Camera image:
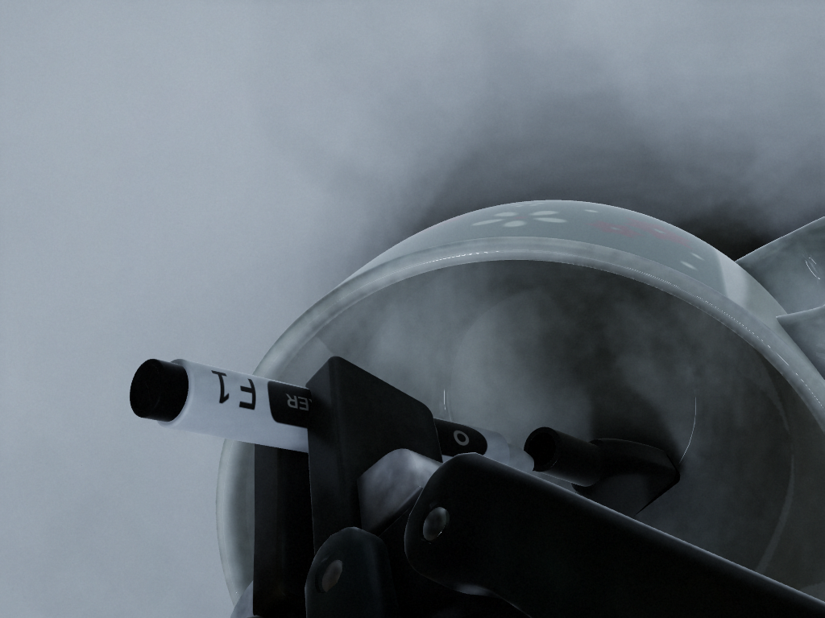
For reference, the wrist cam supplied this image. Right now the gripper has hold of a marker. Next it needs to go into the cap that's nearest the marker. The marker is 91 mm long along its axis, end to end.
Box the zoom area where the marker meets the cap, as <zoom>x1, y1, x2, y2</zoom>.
<zoom>450, 338, 730, 618</zoom>
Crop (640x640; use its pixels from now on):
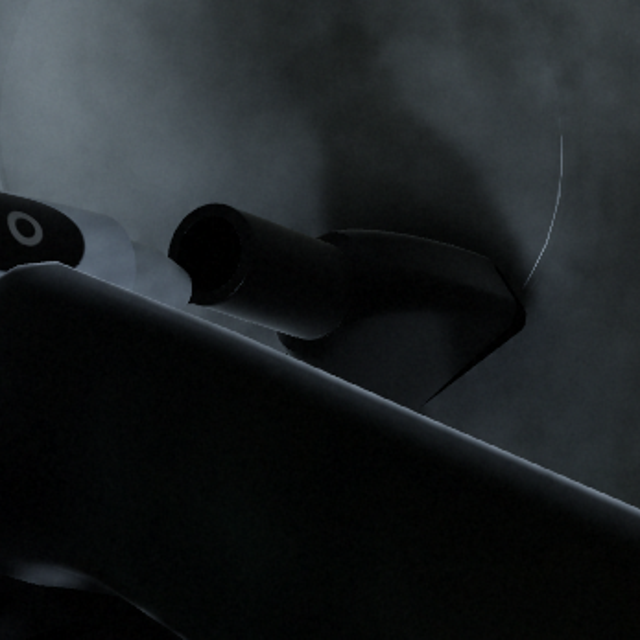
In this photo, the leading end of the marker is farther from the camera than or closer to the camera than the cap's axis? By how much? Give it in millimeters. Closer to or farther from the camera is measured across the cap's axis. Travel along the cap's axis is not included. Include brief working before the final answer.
Leading end at (200, 294), cap at (208, 253)
Gap along the axis ≈ 15.1 mm
Pushed straight in, it lands at (295, 326)
Its miss has a component of 105.0 px closer to the camera
Scale that way ≈ 8.7 px/mm
Offset = 105.0 / 8.7 = 12.1 mm
Answer: Closer, 12.1 mm
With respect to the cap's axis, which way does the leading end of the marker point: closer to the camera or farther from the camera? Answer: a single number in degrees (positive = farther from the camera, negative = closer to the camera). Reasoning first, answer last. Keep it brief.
If it were straight, the marker would be seen about 37° from end-on
It's seen about 36° from end-on
Its tail end leans 37 - 36 = 1° closer to the camera, so its leading end points farther from the camera
Answer: 1
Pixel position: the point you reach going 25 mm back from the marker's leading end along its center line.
(17, 257)
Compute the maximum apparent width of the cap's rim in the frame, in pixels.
77 px
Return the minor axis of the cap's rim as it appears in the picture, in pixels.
61 px
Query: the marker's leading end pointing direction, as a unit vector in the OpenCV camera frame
[0.68, 0.23, 0.70]
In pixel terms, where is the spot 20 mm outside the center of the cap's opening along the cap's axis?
(80, 208)
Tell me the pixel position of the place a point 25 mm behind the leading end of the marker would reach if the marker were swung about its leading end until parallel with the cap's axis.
(18, 235)
